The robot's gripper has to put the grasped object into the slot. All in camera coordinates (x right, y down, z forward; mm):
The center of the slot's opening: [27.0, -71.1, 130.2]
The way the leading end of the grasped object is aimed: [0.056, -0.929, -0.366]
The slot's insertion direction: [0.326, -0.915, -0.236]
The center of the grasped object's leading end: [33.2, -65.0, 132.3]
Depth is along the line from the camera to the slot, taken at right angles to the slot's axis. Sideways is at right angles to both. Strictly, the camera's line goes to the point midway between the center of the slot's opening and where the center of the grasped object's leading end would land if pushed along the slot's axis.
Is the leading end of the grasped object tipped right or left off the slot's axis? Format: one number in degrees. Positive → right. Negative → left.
-15
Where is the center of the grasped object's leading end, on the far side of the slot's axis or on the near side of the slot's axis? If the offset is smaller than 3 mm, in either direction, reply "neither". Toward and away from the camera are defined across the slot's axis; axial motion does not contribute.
neither
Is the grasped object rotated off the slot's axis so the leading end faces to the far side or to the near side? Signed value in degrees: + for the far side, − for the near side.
-9
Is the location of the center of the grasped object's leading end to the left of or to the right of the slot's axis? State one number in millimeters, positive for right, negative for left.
8
